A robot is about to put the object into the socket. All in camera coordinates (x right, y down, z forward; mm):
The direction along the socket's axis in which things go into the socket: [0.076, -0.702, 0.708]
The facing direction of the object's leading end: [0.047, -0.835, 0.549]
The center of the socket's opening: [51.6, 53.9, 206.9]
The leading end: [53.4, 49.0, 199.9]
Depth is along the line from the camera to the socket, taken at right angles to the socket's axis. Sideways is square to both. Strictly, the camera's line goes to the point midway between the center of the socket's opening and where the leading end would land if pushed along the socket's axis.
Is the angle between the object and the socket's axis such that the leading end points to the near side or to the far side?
Near side
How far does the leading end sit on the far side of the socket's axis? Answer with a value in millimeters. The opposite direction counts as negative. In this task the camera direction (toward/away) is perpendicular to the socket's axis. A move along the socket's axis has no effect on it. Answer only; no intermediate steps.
-7.7
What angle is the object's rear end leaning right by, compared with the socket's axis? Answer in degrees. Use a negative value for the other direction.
-1
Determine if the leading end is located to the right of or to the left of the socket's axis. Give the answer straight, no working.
Right
